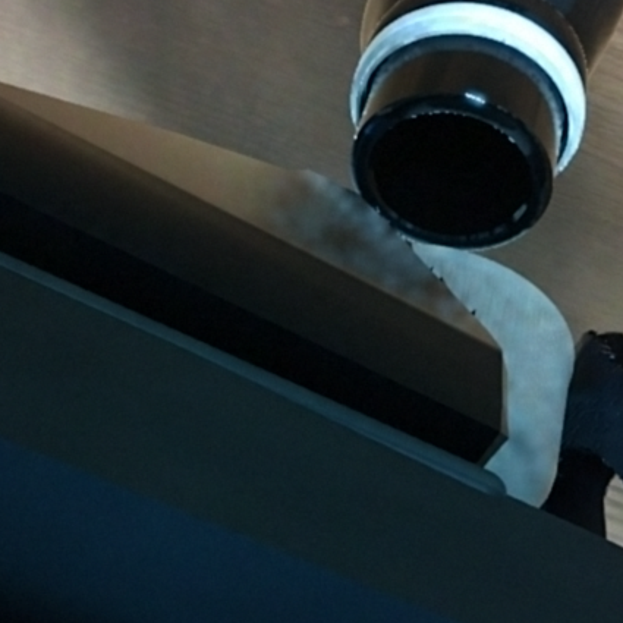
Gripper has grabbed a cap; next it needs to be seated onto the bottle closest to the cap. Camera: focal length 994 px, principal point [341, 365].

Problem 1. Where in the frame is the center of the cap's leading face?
[431, 343]

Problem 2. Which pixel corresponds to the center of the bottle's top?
[449, 180]

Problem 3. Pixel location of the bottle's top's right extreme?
[551, 202]

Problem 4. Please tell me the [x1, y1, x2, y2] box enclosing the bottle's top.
[348, 95, 552, 253]

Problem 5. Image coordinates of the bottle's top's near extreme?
[467, 97]

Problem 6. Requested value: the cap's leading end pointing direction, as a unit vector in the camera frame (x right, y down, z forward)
[0.23, -0.77, 0.60]

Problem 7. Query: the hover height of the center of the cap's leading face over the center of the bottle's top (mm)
23.2

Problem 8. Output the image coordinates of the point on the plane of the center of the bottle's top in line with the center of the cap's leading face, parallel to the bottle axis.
[464, 196]

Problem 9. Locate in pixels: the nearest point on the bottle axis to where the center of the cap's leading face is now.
[414, 327]

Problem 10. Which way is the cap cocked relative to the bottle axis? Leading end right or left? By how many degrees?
1 degree right

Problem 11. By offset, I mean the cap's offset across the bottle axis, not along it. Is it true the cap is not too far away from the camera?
No

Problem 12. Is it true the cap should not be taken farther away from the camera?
Yes

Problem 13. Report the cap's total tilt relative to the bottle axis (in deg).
1
